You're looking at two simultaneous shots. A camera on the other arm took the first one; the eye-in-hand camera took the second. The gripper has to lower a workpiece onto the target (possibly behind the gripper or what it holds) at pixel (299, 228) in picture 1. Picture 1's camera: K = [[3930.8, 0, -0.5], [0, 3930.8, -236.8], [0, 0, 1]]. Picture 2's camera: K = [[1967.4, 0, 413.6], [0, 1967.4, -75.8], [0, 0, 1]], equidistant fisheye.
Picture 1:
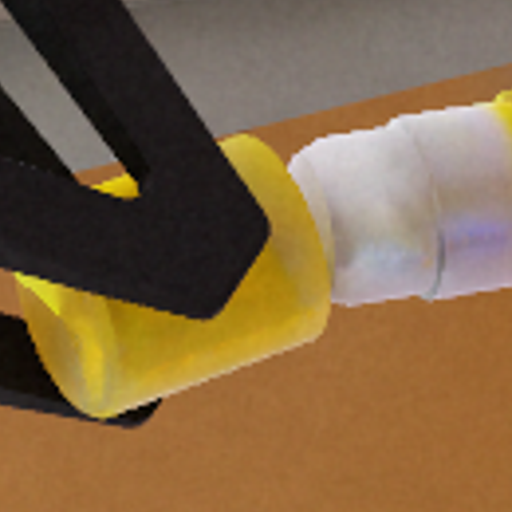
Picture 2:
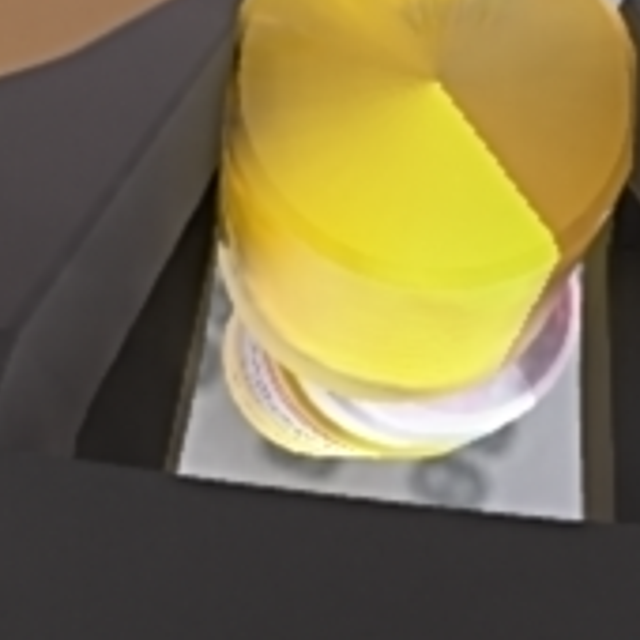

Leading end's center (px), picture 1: (273, 237)
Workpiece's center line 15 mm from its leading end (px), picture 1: (164, 277)
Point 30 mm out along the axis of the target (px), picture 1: (61, 269)
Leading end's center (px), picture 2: (392, 235)
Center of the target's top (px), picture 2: (461, 296)
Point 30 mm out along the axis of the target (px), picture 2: (548, 256)
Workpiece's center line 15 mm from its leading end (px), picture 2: (413, 163)
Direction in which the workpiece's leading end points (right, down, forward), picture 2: [-0.10, 0.47, 0.88]
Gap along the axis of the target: 5.3 mm
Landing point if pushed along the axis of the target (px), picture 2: (382, 243)
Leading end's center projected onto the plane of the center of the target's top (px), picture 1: (316, 230)

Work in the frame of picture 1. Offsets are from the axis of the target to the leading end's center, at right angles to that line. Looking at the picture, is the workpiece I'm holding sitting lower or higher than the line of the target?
lower

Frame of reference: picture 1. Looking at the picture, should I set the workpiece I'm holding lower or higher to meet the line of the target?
higher

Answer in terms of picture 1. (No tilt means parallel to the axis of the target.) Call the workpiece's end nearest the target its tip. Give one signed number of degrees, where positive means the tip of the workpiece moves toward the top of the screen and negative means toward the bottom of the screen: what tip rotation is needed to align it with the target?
-9

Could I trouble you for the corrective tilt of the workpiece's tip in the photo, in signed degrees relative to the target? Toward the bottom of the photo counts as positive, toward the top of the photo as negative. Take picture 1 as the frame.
+9°

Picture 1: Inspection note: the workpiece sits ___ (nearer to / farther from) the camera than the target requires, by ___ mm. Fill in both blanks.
Nearer to, 7.3 mm

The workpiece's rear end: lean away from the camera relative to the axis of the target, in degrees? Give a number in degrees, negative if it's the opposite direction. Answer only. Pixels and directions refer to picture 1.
-9

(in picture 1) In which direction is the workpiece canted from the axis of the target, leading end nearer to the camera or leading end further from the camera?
Further
